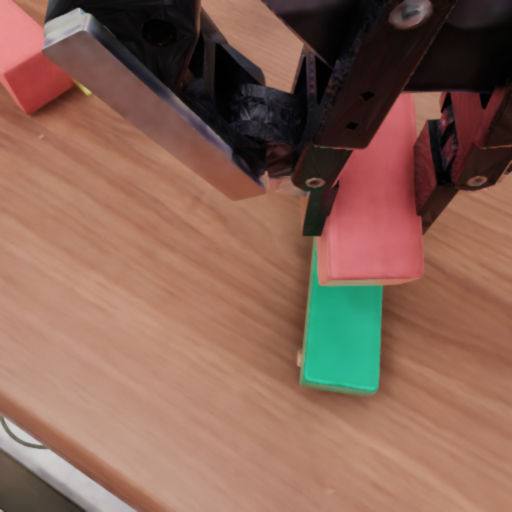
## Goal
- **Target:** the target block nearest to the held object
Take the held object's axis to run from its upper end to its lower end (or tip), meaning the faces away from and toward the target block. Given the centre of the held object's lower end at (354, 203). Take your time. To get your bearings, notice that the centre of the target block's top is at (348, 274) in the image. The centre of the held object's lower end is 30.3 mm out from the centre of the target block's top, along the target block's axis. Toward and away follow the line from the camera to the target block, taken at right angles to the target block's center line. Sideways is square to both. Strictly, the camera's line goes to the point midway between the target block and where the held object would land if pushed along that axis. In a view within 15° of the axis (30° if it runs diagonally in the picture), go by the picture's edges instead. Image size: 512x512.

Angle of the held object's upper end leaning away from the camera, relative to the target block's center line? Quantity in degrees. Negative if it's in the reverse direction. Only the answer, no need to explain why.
-16
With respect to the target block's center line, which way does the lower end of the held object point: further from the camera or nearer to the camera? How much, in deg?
16 deg further
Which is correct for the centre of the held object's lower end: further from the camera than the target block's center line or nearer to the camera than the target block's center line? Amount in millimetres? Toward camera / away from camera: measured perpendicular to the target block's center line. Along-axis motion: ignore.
12.9 mm further
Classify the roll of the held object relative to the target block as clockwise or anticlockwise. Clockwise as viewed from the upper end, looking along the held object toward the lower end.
anticlockwise
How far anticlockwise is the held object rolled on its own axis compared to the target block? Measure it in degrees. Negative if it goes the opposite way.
9
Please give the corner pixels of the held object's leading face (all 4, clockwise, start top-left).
(312, 125), (390, 123), (398, 285), (317, 286)
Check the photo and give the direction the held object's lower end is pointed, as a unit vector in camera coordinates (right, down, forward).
[0.02, 0.13, 0.99]
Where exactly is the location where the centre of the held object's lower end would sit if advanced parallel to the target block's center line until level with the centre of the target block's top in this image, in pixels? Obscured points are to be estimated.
(339, 240)
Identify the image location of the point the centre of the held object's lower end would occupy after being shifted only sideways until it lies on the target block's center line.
(365, 242)
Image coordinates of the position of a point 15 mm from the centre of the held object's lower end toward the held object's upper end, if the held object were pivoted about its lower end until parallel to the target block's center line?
(363, 181)
